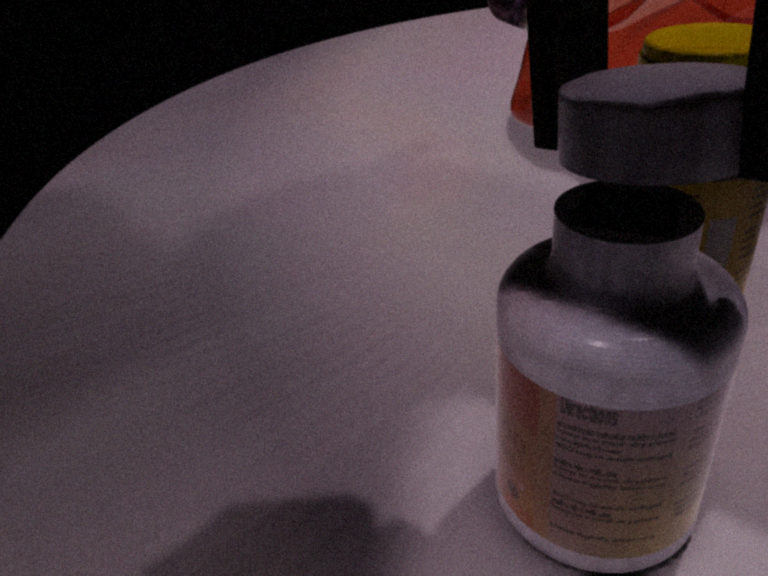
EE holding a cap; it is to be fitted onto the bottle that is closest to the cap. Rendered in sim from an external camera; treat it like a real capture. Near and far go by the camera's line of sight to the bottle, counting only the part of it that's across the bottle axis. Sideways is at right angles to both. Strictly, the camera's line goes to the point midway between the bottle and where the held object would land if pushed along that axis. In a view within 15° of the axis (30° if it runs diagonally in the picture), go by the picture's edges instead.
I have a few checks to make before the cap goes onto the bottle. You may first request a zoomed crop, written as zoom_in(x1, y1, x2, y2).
zoom_in(448, 0, 768, 320)
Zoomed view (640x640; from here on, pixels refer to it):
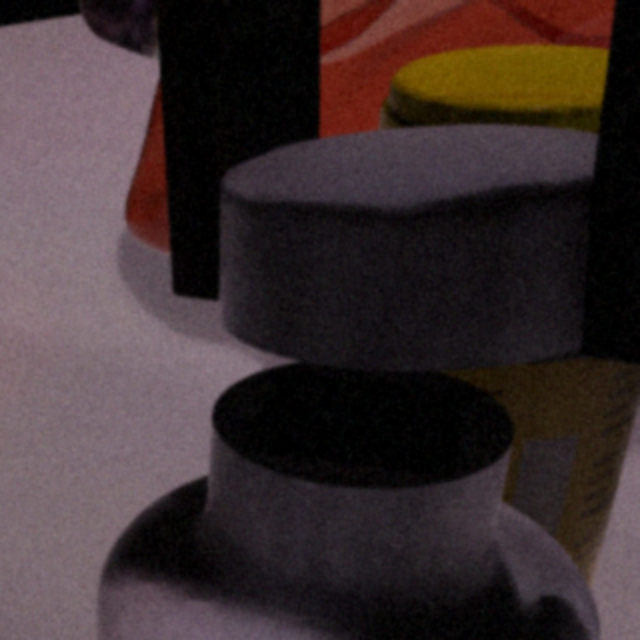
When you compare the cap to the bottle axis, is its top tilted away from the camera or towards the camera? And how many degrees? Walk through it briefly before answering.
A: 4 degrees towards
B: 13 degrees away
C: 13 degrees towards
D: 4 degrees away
If it were straight, the cap would be seen about 68° from end-on
It's seen about 72° from end-on
Its top leans 72 - 68 = 4° away from the camera, so its bottom points towards the camera
So: D
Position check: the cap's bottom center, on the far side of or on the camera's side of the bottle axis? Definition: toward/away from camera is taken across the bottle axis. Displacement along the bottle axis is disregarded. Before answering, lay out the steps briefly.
Bottom at [414, 306], bottle at [358, 418]
Gap along the axis ≈ 11.9 mm
Pushed straight on, it lands at [399, 408]
Its miss has a component of 12.6 px away from the camera
Scale that way ≈ 4.13 px/mm
Offset = 12.6 / 4.13 = 3.1 mm
So: Far side
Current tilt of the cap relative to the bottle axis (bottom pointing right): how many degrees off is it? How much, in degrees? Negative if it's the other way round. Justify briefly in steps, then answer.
Bottom at [414, 306]
10 mm back along its center line: [421, 209]
If it were straight, that would be at [427, 211]
The difference has a component of 6.7 px left
At about 10.73 px/mm, that's 6.7 / 10.73 = 0.6 mm
Its top leans asin(0.6 / 10) = 3° that way, so its bottom points right
So: 3
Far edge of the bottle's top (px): [367, 359]
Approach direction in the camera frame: [0.09, 0.83, 0.55]
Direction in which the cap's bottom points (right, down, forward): [0.12, 0.88, 0.46]
